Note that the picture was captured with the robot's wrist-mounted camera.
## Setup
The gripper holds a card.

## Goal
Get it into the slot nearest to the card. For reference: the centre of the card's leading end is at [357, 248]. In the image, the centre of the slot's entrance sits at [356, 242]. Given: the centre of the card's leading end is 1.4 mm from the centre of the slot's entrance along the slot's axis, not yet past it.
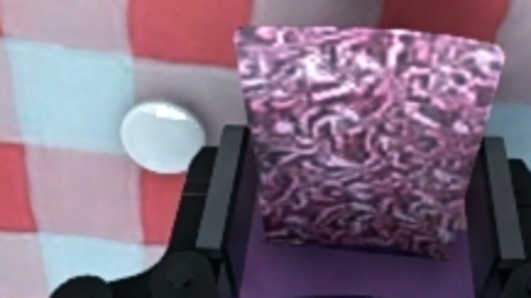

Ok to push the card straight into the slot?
Not yet. Move the card 2.6 mm further from the camera. Then slide it straight in.
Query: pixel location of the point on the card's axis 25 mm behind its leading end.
[359, 202]
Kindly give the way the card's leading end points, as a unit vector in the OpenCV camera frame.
[-0.05, 0.64, 0.77]
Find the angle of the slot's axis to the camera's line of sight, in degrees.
31.1 deg
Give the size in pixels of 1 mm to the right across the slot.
3.2
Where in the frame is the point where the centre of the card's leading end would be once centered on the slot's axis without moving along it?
[356, 240]
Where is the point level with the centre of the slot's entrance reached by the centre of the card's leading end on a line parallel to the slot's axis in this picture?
[356, 250]
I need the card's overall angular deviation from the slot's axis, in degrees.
0.6 deg
